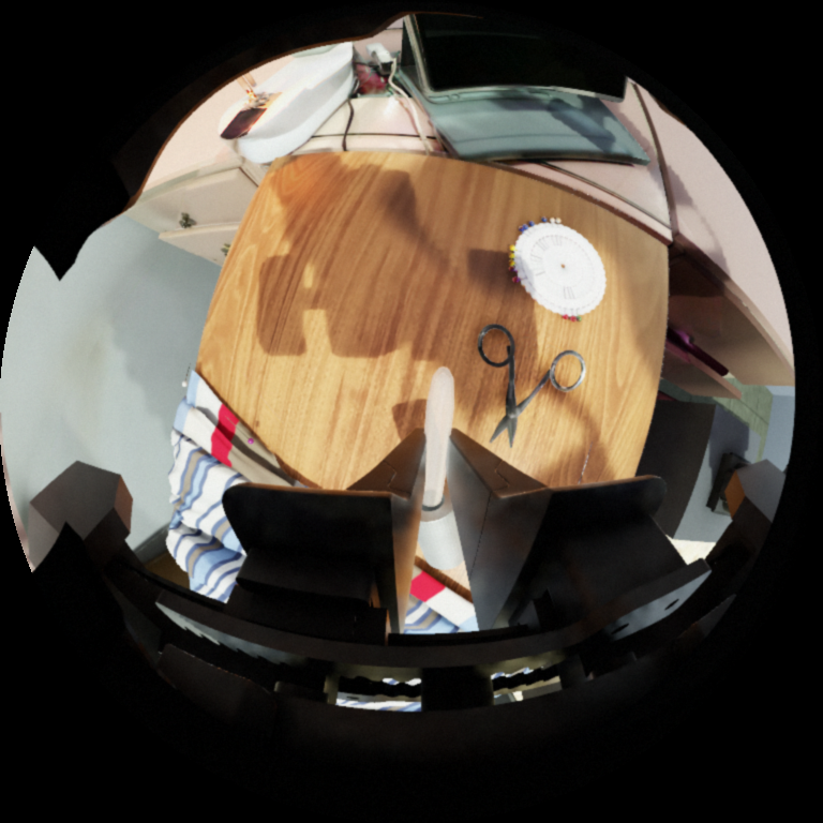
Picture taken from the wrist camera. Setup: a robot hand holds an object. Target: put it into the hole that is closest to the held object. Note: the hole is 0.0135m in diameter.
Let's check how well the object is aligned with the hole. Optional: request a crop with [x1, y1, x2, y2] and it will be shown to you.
[370, 420, 480, 530]
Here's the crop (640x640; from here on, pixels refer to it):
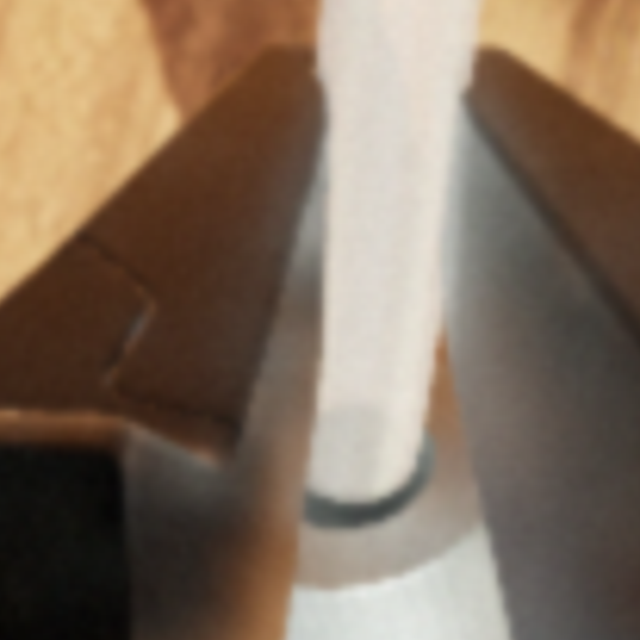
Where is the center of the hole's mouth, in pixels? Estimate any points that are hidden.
(353, 465)
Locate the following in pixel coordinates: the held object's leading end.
(351, 447)
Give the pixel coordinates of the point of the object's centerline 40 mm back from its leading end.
(391, 93)
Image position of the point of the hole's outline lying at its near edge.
(371, 525)
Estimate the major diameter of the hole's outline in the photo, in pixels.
168 px
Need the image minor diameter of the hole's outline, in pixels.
121 px
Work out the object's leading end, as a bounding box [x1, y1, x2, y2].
[286, 394, 417, 502]
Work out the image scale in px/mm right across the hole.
12.4
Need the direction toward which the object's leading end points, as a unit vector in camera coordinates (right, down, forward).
[-0.01, 0.77, 0.64]
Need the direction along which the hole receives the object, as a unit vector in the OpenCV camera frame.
[0.24, 0.84, 0.48]
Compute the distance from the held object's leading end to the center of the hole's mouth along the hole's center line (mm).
2.2 mm
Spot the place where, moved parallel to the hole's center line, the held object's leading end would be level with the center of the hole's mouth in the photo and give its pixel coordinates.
(357, 464)
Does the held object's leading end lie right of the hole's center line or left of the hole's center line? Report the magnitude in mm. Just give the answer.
Right, 0.3 mm
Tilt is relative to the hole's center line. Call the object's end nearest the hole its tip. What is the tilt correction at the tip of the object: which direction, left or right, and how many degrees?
Right, 13°
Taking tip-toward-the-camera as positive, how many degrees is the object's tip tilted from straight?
-12 degrees
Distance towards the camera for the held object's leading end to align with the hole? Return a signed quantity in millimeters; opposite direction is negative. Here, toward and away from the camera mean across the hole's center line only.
-0.1
